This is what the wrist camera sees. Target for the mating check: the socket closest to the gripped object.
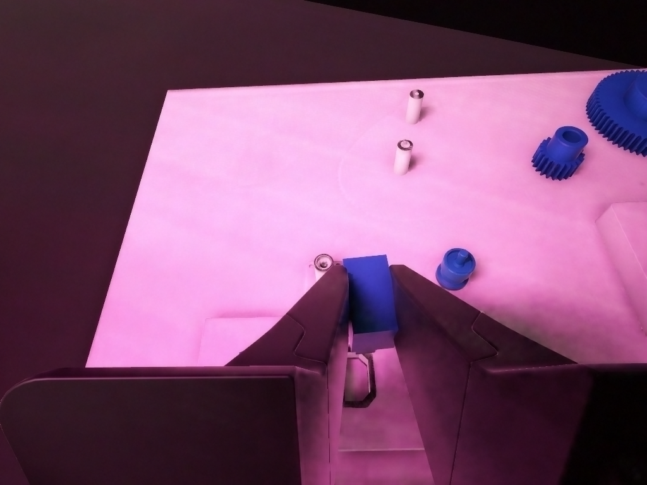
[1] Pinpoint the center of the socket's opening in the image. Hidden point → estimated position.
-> (356,375)

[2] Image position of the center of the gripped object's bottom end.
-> (364,327)

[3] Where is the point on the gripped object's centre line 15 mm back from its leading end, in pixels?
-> (367,309)

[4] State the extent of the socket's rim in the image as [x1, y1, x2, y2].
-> [343, 351, 370, 401]

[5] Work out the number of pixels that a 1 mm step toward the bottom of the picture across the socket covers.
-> 2.7

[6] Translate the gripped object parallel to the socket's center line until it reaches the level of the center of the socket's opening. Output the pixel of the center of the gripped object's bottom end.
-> (360,355)

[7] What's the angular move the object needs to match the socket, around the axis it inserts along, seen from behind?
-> 5 degrees clockwise

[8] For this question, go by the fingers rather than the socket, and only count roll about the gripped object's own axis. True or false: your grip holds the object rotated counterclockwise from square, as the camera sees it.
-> True

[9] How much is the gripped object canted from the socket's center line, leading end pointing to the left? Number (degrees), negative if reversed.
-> 1

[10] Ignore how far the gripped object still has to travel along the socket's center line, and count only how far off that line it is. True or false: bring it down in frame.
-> True

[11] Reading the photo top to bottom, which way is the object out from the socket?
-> Toward the top
